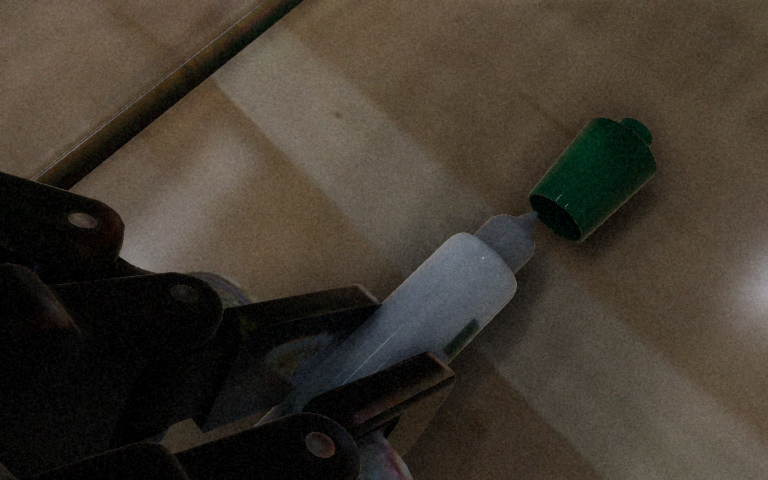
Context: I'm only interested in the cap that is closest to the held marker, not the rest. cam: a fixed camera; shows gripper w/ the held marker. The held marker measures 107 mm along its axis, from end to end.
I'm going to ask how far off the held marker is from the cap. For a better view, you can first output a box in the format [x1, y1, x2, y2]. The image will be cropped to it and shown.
[310, 90, 590, 370]
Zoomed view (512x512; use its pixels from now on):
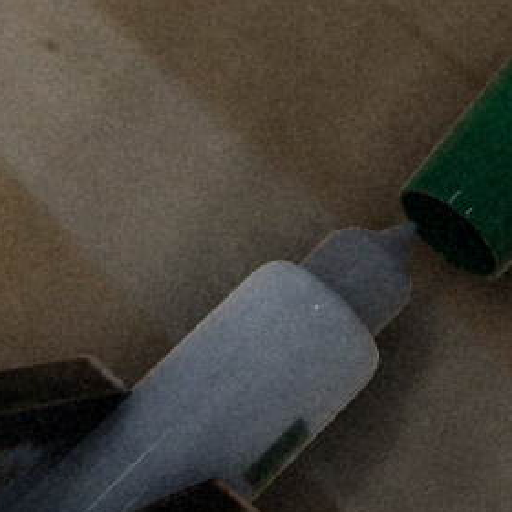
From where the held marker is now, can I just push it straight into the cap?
No. Tilt the held marker's rear end 3.9° away from the viewer, pivoting on its leading end. Shift the held marker 3.6 mm to the right and 1.8 mm away from the viewer. Then slide it straight in.
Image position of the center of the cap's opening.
[447, 233]
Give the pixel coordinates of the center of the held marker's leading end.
[413, 224]
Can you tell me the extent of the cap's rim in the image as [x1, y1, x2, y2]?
[401, 190, 496, 275]
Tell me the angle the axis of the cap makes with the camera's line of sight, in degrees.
69.3°
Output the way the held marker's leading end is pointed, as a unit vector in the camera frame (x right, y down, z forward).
[0.71, -0.67, 0.21]
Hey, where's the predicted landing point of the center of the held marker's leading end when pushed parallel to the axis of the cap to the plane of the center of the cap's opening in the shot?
[428, 208]
